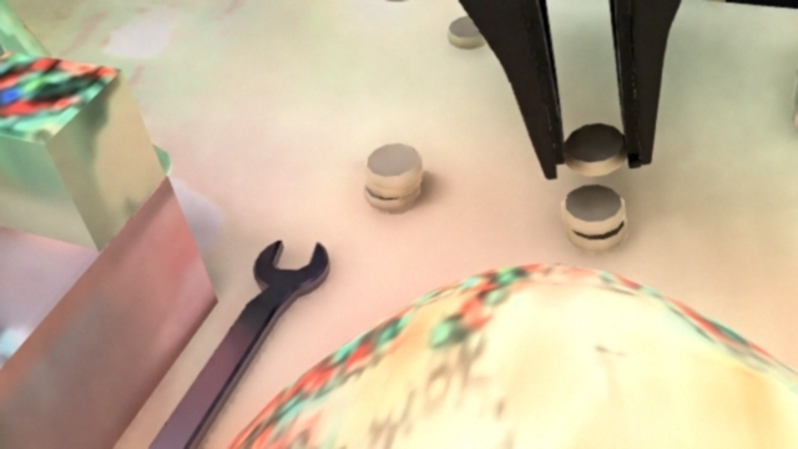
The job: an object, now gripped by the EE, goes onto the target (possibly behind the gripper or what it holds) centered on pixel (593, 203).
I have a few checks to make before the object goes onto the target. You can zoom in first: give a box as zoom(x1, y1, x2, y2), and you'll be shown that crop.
zoom(510, 120, 650, 260)
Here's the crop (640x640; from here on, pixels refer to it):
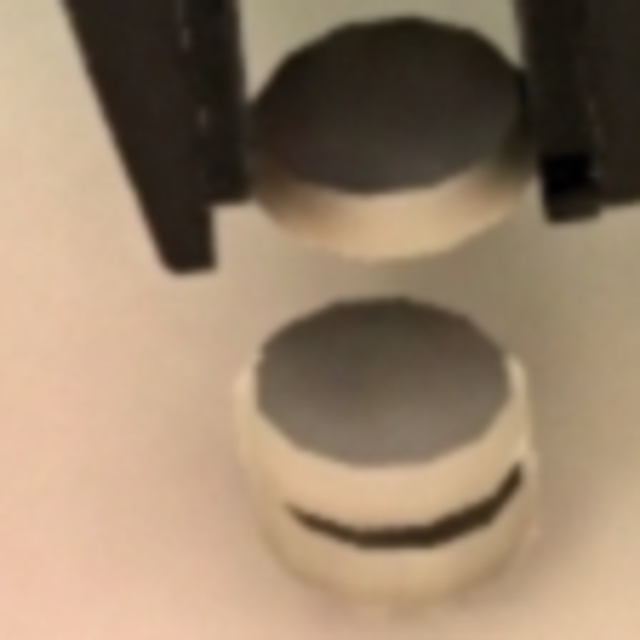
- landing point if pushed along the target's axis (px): [392, 334]
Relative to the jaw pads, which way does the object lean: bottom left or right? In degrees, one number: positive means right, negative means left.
0.1
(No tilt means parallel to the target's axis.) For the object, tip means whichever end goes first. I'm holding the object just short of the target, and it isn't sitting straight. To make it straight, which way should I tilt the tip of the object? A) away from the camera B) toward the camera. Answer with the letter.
B
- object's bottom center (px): [394, 165]
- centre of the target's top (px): [381, 381]
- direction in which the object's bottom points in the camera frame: [0.24, 0.67, 0.70]
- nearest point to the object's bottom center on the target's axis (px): [383, 211]
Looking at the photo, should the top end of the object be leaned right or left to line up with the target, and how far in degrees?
Right, 5.4°
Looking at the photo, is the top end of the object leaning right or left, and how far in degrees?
Left, 5.4°
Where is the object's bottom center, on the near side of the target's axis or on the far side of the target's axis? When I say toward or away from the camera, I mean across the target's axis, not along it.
far side
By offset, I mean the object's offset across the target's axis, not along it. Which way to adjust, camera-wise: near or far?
Near.
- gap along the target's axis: 12.5 mm
